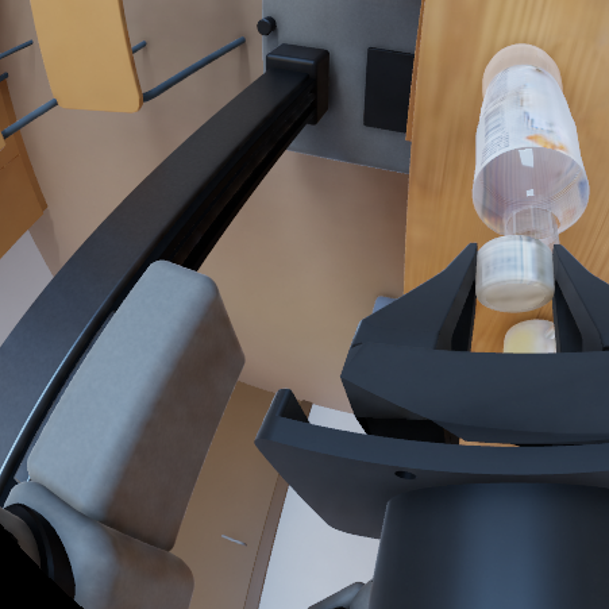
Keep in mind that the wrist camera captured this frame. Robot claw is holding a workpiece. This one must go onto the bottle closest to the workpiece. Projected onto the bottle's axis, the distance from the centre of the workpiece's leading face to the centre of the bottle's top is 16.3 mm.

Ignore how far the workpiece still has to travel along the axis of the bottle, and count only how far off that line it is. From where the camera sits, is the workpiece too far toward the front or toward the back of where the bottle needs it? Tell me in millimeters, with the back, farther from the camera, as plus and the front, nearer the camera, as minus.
-12.7 mm

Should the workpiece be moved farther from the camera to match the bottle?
Yes

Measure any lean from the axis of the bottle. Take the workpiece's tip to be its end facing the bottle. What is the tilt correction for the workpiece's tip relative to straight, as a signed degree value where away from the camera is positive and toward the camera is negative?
+12°
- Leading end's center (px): x=514, y=254
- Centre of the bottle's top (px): x=532, y=247
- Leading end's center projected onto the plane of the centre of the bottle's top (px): x=513, y=226
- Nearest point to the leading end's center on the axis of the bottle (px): x=534, y=275
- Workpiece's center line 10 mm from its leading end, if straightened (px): x=514, y=272
